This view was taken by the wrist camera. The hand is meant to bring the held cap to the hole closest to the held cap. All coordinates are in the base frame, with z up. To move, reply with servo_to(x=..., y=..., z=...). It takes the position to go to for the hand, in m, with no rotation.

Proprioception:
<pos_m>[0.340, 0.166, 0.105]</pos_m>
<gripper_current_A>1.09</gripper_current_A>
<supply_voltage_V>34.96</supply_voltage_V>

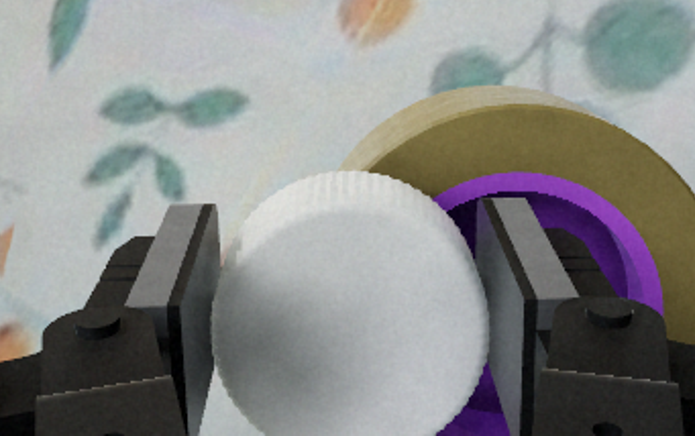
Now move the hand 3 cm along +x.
servo_to(x=0.370, y=0.166, z=0.105)
